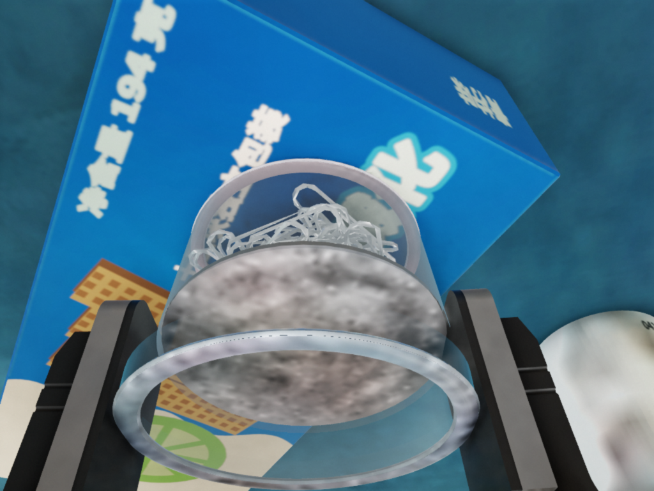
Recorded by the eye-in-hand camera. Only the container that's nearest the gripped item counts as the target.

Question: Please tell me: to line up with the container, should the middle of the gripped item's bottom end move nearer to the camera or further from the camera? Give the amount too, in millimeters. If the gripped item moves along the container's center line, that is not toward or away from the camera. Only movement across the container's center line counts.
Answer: 4.0 mm further
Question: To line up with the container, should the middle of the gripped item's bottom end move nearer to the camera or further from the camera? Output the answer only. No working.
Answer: Further
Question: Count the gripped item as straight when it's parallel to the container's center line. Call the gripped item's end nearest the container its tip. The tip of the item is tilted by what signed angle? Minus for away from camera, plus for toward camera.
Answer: +7°
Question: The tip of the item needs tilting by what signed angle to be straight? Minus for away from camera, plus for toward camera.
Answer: -7°
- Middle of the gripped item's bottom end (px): (299, 398)
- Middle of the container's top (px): (305, 351)
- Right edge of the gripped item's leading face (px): (466, 398)
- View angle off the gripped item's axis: 64°
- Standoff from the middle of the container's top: 13.5 mm
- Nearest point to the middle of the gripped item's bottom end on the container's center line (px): (304, 410)
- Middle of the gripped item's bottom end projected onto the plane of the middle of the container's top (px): (300, 338)
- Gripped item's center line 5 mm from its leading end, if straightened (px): (299, 424)
